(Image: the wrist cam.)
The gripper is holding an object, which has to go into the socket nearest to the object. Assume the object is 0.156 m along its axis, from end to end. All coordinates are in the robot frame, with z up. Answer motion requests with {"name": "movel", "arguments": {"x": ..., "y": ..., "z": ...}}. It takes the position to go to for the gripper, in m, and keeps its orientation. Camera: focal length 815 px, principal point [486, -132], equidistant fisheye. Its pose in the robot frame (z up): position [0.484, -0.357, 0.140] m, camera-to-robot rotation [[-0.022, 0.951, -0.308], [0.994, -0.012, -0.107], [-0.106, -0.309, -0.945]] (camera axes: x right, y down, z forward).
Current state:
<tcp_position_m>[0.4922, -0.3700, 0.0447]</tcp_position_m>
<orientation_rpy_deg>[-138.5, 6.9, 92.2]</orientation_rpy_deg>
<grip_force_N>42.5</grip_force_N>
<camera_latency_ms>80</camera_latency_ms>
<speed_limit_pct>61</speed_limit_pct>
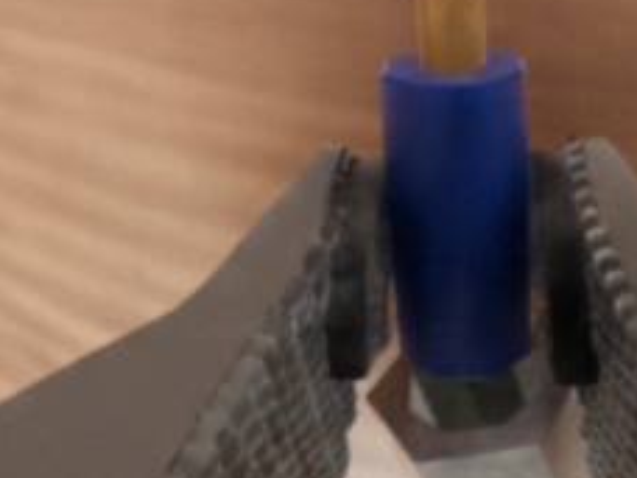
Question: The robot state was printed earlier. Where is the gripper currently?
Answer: [0.4922, -0.3700, 0.0447]
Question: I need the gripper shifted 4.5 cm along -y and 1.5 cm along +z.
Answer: {"name": "movel", "arguments": {"x": 0.4922, "y": -0.4150, "z": 0.0597}}
